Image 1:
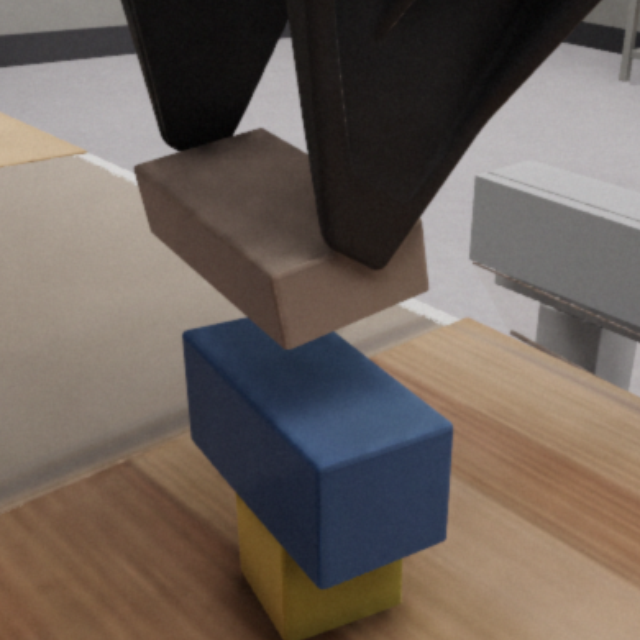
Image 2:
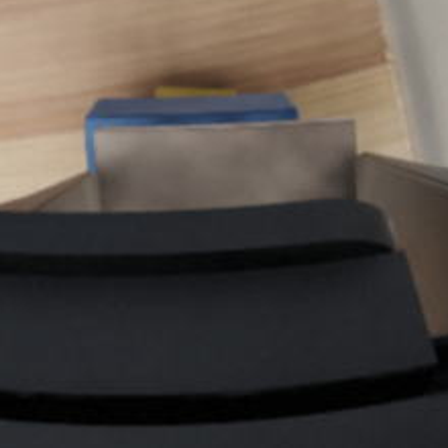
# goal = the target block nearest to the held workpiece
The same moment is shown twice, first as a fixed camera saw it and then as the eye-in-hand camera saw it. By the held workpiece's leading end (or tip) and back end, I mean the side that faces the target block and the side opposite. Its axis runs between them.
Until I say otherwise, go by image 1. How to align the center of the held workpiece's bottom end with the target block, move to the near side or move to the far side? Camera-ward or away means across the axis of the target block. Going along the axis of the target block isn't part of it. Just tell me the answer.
Near side

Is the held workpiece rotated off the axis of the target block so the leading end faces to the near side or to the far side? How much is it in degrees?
5° to the far side

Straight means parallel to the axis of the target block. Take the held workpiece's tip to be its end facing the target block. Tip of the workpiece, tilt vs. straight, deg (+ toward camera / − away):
-5°

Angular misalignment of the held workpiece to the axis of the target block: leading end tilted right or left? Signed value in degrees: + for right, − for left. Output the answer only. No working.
9
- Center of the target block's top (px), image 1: (308, 372)
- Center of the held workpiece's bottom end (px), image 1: (279, 257)
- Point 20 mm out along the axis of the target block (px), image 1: (306, 275)
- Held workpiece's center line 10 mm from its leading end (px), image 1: (268, 208)
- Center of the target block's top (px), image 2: (193, 163)
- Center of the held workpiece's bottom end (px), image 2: (226, 179)
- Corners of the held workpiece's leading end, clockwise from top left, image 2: (101, 125), (344, 116), (349, 225), (105, 236)
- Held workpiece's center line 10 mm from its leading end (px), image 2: (228, 185)
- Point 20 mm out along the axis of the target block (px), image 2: (194, 185)
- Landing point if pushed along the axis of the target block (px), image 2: (221, 157)
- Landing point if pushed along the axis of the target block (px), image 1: (282, 358)

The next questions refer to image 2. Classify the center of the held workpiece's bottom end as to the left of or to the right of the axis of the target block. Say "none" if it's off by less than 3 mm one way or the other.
Right

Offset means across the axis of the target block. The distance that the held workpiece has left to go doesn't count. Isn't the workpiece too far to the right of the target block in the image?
Yes
